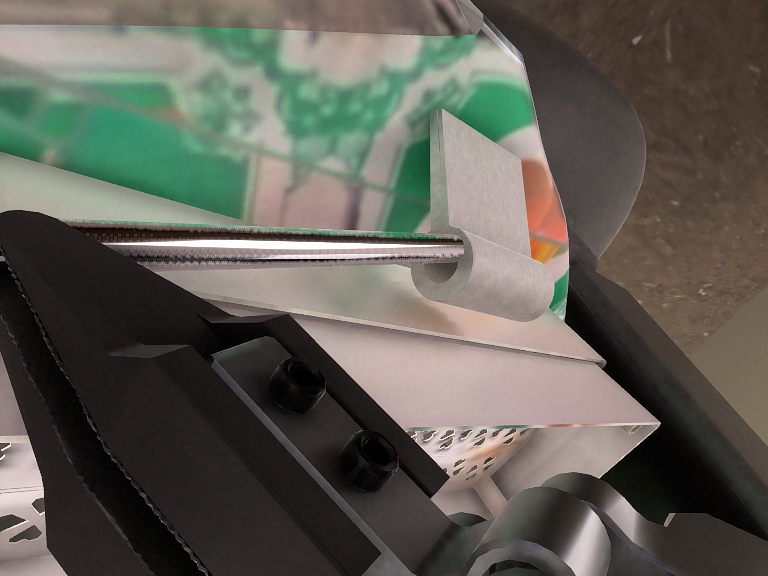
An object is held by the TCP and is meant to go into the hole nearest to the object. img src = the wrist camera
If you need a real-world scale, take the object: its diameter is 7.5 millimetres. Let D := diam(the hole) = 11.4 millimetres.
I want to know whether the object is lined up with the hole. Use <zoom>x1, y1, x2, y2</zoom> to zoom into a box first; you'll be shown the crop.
<zoom>370, 180, 520, 330</zoom>
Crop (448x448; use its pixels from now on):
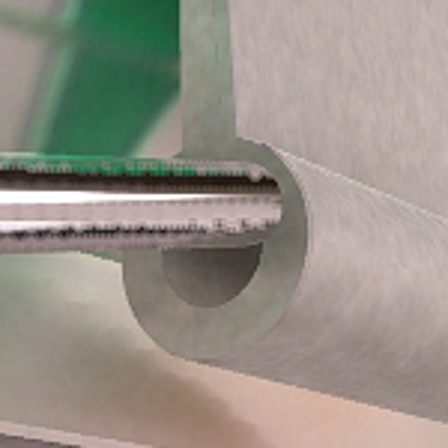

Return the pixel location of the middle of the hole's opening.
[211, 247]

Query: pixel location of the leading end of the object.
[245, 204]

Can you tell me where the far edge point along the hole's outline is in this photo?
[165, 231]

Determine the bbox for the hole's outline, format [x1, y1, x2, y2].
[162, 187, 262, 307]

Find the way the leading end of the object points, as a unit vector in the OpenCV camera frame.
[0.58, -0.05, 0.81]

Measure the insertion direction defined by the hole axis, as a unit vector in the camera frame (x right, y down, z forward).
[0.64, 0.16, 0.75]

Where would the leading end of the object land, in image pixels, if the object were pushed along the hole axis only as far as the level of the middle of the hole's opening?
[266, 212]

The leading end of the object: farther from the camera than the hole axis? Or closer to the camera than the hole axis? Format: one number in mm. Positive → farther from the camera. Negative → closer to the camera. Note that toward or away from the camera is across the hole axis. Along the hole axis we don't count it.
-4.7

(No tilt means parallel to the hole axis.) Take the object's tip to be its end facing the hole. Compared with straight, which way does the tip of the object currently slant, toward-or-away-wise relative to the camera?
Away from the camera

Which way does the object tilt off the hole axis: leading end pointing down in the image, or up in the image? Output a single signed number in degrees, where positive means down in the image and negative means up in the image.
-10

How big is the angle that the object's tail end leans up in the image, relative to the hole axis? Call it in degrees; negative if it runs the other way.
-10

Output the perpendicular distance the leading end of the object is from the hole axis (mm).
6.6
